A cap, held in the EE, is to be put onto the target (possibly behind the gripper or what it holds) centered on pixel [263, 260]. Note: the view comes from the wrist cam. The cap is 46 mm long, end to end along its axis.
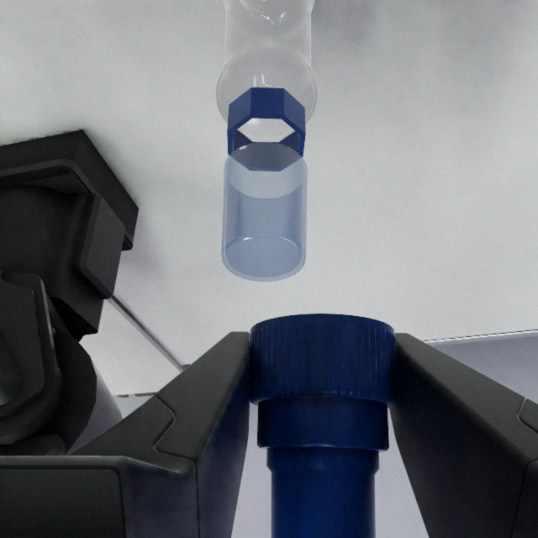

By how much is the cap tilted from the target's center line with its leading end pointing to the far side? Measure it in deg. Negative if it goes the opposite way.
-12
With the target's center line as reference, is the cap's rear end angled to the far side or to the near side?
far side
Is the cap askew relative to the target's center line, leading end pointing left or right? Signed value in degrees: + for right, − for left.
1
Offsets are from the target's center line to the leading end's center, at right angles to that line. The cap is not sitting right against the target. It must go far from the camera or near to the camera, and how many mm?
Far from the camera, by 11.8 mm.
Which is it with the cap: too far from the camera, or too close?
Too close to the camera, 11.8 mm.
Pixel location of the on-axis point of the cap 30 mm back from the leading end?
(322, 497)
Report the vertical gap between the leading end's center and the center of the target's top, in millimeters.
24.9 mm
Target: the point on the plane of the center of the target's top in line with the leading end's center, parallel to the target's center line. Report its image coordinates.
(316, 230)
